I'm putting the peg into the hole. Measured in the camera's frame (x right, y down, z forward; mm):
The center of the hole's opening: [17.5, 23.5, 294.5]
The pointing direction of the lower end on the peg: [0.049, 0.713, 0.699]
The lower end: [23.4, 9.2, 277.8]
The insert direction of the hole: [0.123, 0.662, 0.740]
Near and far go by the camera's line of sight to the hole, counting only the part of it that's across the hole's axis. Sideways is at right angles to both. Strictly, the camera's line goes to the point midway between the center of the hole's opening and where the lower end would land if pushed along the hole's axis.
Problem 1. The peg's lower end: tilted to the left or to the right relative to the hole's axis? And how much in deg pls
4° left

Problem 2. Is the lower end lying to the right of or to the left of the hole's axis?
right

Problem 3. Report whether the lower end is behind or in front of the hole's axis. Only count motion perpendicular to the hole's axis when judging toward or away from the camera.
in front

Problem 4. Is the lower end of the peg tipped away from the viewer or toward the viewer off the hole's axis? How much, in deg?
4° toward
